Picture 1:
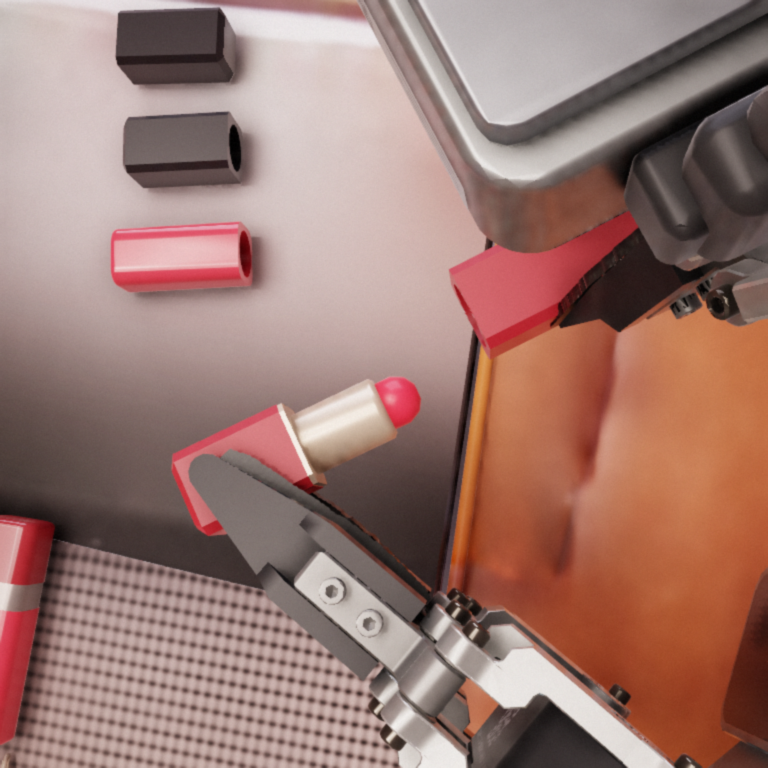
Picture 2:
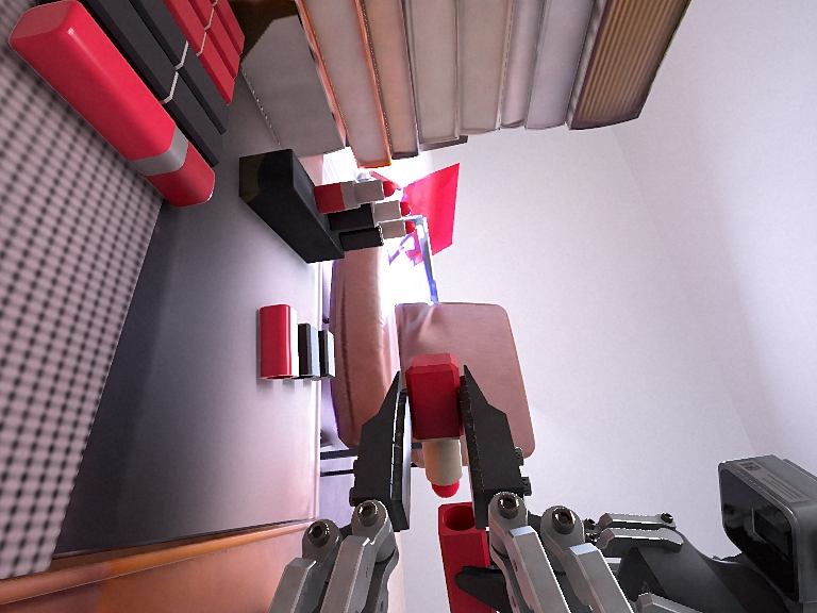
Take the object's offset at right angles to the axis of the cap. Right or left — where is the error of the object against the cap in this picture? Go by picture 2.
Left
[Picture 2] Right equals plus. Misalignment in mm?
-4.6 mm
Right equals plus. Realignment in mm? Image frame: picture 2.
4.6 mm
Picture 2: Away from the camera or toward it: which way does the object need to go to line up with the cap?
away
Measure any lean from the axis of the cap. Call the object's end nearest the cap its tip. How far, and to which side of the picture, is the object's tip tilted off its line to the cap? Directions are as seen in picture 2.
2° to the left
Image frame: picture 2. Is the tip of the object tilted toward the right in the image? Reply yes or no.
no
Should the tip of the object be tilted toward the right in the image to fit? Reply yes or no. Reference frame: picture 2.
yes
